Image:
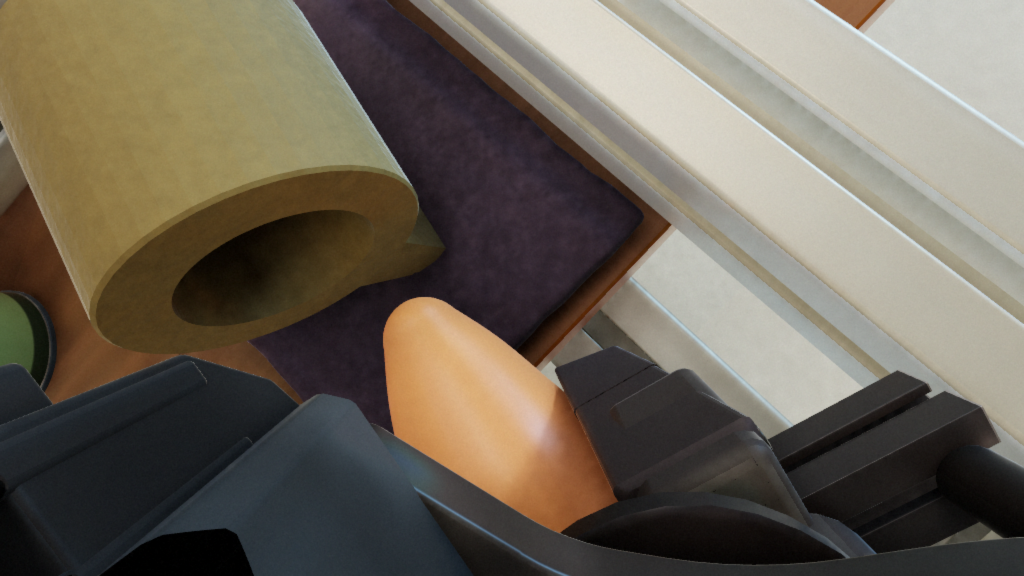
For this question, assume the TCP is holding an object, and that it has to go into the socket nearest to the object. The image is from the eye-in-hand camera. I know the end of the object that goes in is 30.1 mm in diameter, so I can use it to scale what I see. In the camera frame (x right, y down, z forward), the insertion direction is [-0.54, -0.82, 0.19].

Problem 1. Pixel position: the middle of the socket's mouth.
(284, 271)

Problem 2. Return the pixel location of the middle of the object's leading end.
(404, 303)

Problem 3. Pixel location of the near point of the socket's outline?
(248, 230)

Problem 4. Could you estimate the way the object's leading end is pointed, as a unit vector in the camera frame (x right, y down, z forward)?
[-0.55, -0.82, 0.17]

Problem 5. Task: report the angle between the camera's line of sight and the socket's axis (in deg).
65.1°

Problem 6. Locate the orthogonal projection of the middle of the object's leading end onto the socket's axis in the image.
(326, 348)

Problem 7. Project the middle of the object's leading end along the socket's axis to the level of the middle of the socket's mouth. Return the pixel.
(360, 231)

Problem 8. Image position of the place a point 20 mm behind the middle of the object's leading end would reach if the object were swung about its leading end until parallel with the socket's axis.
(460, 399)

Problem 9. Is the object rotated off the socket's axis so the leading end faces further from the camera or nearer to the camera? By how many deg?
nearer, 1.1°

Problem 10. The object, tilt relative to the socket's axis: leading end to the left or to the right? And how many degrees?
left, 1.0°

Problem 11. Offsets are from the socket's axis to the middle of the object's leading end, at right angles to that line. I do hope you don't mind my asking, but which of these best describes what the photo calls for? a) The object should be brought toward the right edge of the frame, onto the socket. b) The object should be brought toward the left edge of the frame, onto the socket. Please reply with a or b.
b

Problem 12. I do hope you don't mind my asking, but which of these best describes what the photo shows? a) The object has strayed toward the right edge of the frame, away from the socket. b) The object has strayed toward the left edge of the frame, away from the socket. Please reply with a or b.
a

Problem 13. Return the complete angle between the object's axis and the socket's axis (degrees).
1.5°
